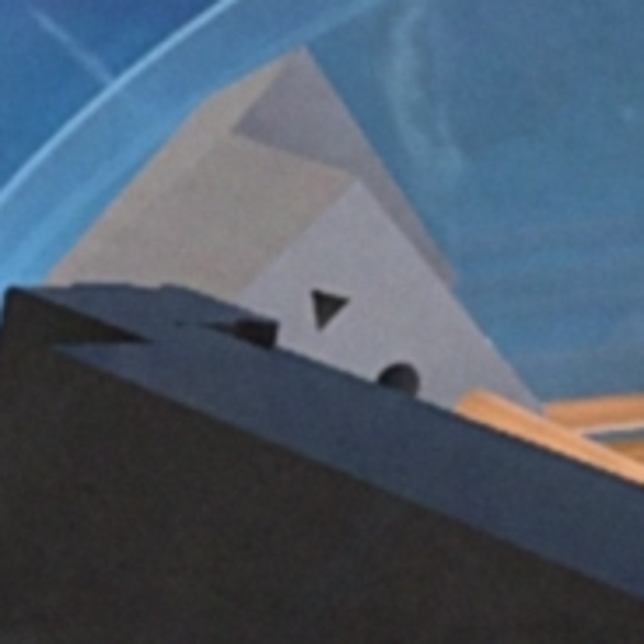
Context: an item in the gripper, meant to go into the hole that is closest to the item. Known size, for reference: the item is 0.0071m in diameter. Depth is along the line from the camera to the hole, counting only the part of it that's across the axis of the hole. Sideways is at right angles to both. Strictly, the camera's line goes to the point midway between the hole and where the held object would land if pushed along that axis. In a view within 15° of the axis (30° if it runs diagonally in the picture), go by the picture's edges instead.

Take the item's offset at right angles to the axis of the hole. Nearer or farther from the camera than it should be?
nearer
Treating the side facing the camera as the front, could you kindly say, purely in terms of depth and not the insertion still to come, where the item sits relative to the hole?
In front of it
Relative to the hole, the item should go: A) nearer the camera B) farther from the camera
B
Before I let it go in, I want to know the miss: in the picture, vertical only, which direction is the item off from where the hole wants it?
Up
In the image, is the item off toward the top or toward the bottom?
Top
